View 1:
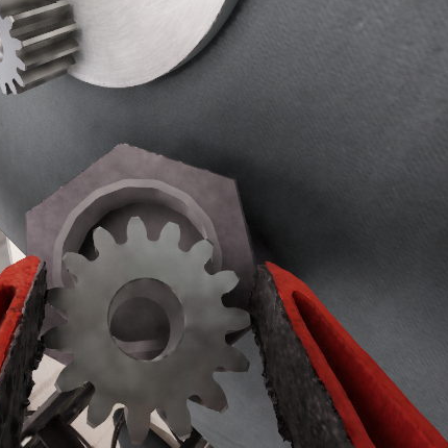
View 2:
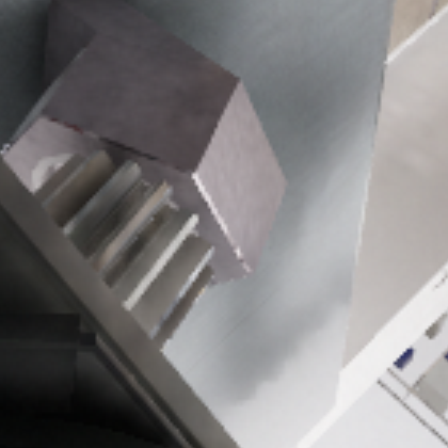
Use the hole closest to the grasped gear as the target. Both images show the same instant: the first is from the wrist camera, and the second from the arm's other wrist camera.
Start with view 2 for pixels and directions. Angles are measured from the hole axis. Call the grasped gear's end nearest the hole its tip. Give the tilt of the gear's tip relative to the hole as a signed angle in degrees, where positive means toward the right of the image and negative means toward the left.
+11°
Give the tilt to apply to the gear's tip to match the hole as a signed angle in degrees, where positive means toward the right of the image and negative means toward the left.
-11°
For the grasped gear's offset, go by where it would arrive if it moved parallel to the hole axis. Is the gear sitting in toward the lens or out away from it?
in
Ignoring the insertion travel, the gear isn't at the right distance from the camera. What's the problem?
It's too close to the camera.
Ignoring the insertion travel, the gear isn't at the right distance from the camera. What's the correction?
Move it farther from the camera.
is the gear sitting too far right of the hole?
yes
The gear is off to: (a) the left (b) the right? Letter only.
b
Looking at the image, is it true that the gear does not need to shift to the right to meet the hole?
Yes
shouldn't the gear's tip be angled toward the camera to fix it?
yes
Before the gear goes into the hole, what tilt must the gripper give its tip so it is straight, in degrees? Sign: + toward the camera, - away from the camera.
+4°
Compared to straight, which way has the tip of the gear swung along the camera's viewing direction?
Away from the camera
